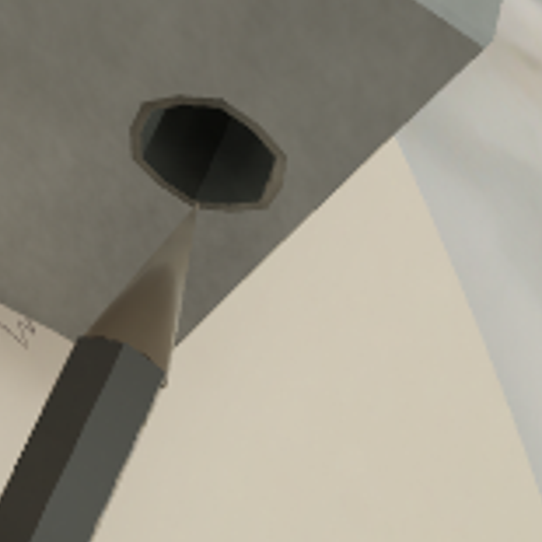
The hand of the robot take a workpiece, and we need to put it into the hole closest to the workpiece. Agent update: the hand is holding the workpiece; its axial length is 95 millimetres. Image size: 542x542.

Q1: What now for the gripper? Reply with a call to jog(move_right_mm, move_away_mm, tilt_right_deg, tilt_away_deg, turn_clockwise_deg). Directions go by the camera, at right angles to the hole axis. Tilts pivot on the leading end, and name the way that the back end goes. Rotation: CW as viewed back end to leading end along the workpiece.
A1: jog(-0.8, -1.6, 1, -4, 0)
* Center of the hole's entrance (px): (206, 156)
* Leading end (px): (199, 201)
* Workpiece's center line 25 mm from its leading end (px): (59, 492)
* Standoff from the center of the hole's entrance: 3.0 mm
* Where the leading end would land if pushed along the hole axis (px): (211, 173)
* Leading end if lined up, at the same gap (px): (194, 184)
